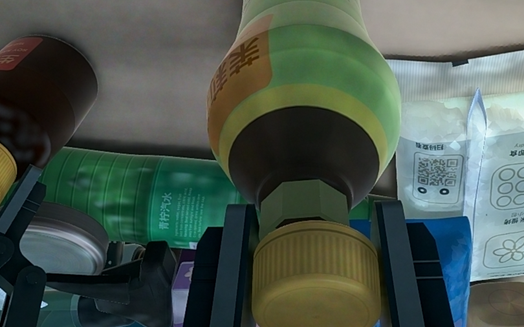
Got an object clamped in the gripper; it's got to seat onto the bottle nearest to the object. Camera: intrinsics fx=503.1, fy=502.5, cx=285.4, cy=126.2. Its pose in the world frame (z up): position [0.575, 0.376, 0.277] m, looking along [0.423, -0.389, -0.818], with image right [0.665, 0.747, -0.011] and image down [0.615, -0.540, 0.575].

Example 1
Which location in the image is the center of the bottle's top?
[306, 245]

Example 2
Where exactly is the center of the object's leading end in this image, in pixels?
[315, 258]

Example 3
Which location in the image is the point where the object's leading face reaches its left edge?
[253, 258]

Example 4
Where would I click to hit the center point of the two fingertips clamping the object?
[315, 241]

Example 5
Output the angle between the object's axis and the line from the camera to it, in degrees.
54 deg

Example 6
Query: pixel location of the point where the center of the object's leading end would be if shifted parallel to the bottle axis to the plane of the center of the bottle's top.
[314, 237]

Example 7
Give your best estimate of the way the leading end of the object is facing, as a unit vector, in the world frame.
[-0.05, 0.06, -1.00]

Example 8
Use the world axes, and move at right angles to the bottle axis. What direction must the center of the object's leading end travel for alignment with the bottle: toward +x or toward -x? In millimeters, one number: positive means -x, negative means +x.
-1

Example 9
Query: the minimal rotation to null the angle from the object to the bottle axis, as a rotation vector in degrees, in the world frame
[-4, -3, 0]

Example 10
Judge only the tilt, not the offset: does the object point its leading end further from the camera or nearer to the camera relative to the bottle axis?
nearer

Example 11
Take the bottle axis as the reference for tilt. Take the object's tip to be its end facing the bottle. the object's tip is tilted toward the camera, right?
yes

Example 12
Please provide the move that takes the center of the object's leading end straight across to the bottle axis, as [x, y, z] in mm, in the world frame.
[1.0, -3.7, 0.0]

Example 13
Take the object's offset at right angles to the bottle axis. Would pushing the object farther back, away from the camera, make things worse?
No

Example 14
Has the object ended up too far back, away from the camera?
No

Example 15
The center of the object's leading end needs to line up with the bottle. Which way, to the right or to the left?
left

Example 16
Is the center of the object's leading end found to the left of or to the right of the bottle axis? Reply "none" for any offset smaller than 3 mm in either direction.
none
